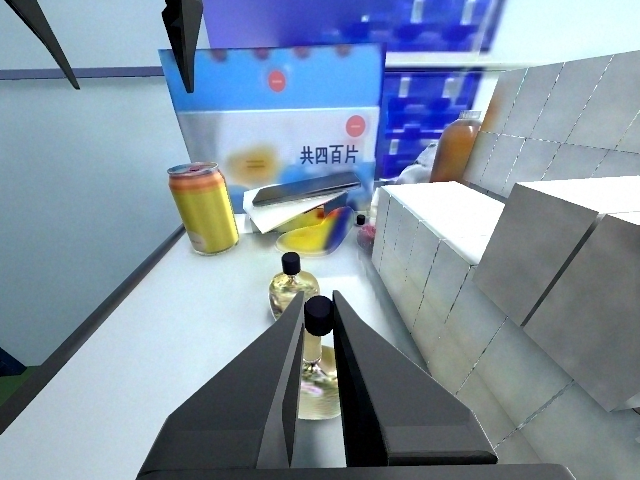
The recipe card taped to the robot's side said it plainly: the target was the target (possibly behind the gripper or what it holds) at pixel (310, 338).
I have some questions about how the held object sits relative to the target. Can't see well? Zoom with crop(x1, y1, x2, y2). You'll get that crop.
crop(260, 280, 360, 380)
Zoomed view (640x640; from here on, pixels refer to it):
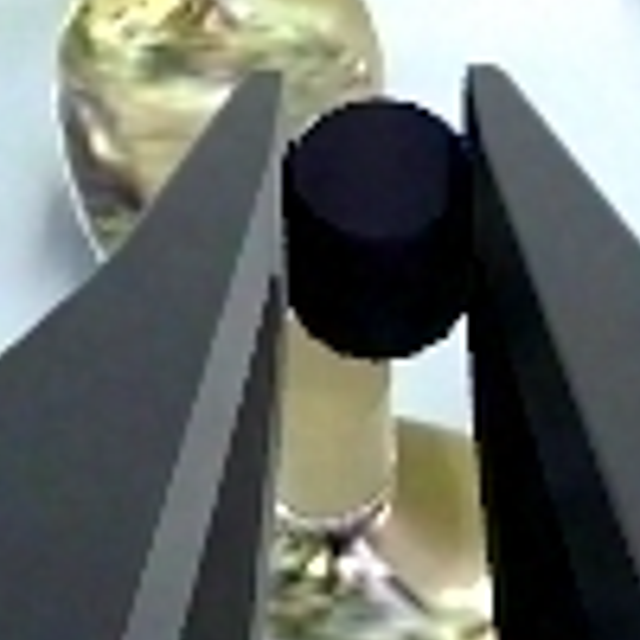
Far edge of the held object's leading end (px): (372, 203)
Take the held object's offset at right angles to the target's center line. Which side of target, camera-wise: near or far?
Far.
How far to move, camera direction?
1.6 mm toward the camera.
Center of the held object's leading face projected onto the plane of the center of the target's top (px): (381, 348)
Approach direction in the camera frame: [0.02, 0.85, 0.52]
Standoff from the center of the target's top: 8.8 mm
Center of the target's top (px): (321, 371)
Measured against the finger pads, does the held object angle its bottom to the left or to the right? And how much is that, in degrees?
0°
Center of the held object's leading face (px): (378, 280)
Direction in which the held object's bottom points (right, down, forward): [0.00, 0.84, 0.55]
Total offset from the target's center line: 5.3 mm
